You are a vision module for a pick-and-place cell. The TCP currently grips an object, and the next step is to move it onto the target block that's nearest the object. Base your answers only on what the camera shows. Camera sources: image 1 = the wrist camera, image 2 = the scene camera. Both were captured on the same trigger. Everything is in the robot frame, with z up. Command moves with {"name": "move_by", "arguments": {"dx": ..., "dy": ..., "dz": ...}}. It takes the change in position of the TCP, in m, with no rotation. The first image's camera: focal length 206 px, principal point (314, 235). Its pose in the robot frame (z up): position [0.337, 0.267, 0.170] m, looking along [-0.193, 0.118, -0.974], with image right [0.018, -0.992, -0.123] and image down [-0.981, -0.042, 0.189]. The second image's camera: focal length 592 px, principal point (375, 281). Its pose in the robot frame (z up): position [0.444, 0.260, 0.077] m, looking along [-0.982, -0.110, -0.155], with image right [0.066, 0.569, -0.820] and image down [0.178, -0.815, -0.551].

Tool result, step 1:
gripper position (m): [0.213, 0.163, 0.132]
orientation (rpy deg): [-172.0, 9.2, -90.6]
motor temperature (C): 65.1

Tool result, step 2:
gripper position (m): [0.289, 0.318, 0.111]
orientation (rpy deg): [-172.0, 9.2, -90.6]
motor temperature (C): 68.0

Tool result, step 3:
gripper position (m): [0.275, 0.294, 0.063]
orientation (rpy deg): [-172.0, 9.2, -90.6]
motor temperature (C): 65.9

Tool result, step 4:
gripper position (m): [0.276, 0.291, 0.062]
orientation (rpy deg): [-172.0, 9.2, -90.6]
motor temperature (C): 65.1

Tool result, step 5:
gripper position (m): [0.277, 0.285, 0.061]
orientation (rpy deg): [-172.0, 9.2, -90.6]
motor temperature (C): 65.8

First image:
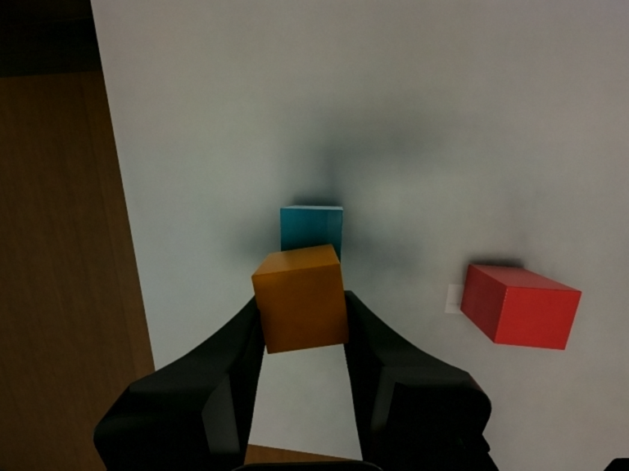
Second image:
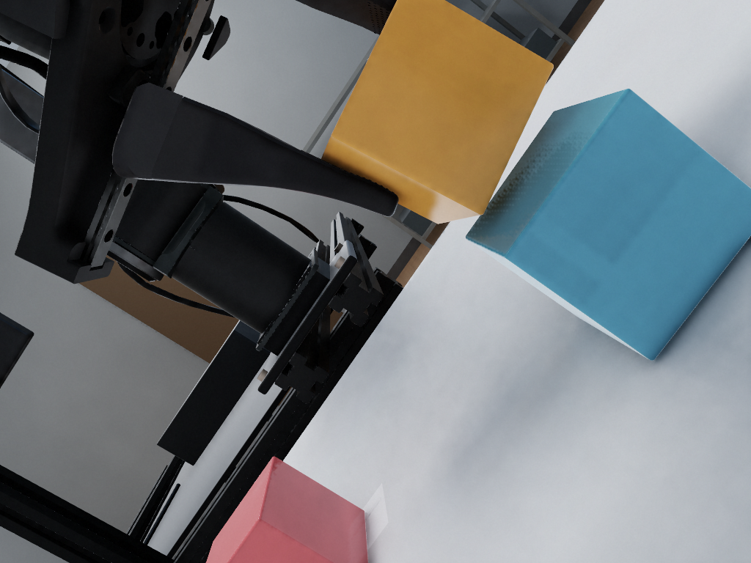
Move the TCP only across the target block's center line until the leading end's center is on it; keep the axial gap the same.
{"name": "move_by", "arguments": {"dx": 0.024, "dy": -0.002, "dz": 0.000}}
